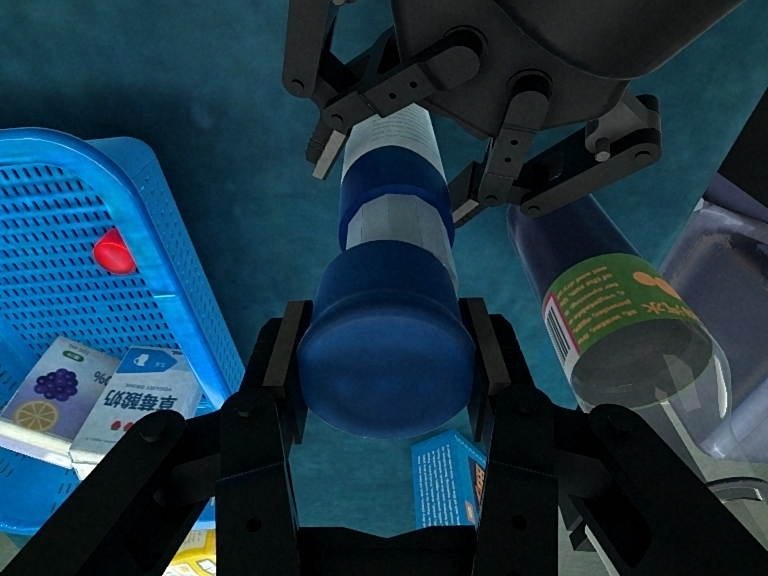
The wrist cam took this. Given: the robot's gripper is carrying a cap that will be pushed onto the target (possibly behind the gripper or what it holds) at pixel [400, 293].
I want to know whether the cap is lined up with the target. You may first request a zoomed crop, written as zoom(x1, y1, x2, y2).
zoom(260, 170, 530, 440)
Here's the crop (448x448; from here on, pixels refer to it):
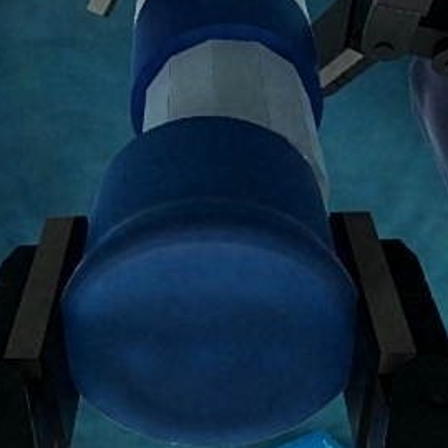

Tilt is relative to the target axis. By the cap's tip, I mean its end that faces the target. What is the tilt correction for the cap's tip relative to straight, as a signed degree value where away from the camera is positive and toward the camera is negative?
-4°

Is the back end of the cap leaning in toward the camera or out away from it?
toward

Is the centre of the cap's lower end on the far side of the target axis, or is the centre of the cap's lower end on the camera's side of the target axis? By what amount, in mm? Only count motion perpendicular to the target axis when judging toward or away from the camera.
camera's side, 0.3 mm

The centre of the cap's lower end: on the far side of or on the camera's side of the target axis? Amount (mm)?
camera's side, 0.3 mm

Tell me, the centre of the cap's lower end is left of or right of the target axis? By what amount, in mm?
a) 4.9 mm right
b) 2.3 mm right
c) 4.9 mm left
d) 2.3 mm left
c

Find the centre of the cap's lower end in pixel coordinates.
(208, 216)

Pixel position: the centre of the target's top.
(232, 205)

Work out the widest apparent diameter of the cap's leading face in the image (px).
228 px

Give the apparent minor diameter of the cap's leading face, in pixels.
185 px

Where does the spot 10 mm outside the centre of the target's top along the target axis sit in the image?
(234, 237)

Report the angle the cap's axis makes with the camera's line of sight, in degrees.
36°

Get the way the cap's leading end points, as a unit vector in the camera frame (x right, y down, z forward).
[0.00, -0.56, 0.83]

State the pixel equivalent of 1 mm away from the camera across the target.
3.8

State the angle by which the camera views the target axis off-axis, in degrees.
39°

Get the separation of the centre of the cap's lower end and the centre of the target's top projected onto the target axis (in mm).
3.6 mm

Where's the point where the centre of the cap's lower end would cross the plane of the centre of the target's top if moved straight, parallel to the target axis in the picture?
(208, 205)
